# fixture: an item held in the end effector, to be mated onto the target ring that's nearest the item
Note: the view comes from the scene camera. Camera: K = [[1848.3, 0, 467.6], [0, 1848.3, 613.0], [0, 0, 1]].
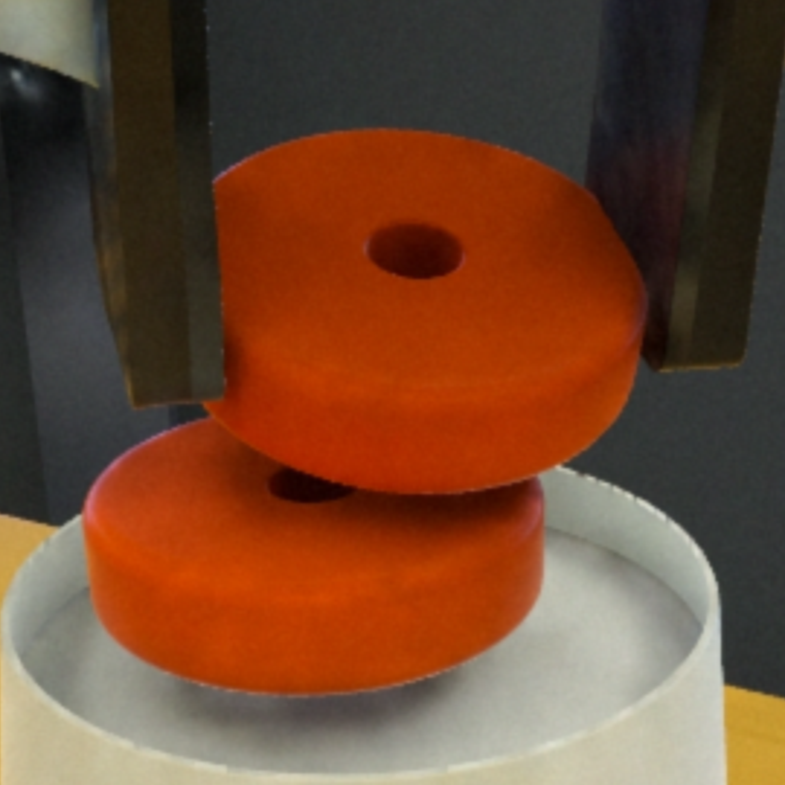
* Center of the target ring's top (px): [314, 480]
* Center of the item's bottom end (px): [405, 350]
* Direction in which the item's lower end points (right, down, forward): [-0.10, 0.70, 0.71]
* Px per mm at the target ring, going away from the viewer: 5.1
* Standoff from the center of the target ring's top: 9.0 mm
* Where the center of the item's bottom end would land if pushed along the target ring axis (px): [407, 451]
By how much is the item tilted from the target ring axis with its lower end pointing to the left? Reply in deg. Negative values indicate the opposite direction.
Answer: 5
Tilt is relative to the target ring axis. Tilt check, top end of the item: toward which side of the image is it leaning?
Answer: Right
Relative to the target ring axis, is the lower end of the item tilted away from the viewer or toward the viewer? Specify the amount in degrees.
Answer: Away, 17 deg
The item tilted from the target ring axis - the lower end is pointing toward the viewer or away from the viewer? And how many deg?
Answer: Away, 17 deg
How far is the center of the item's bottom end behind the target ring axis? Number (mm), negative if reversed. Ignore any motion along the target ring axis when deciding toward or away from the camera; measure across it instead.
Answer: 5.3
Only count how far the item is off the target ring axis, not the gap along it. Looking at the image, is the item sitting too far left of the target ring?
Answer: No
